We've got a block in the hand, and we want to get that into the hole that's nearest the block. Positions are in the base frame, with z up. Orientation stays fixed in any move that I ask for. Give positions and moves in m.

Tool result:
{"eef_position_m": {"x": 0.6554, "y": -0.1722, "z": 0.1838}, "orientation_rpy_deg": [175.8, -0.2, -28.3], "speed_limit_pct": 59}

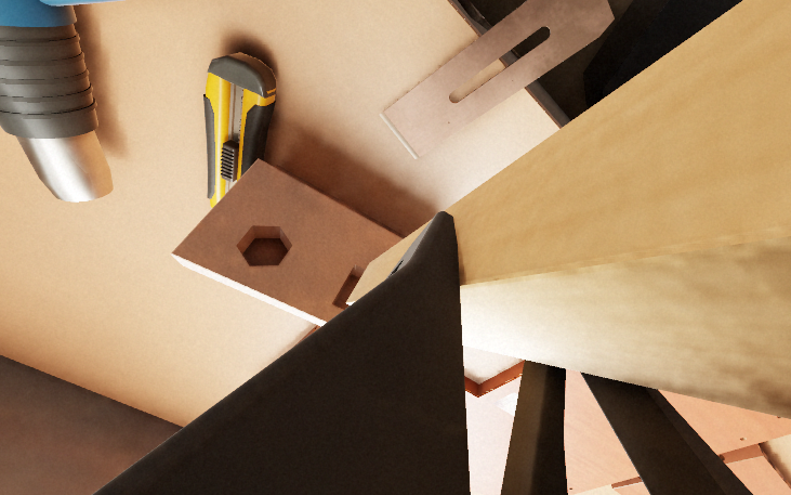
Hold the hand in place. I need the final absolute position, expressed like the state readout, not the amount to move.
{"x": 0.6554, "y": -0.1722, "z": 0.1838}

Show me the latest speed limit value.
59%
